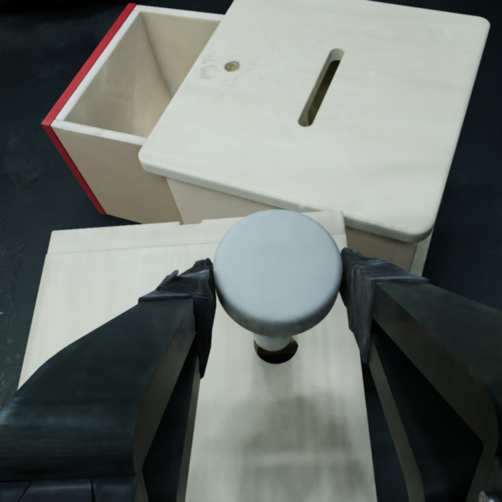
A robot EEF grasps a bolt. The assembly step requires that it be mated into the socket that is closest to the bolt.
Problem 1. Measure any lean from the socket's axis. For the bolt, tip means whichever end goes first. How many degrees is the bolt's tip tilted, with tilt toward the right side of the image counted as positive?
-5°
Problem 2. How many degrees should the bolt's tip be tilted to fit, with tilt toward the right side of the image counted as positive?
5°
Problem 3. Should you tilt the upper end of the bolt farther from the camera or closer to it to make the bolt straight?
farther
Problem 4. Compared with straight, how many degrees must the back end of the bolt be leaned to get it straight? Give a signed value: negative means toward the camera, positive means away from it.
+4°
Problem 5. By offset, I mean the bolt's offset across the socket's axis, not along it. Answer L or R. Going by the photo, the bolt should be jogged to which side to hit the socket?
R
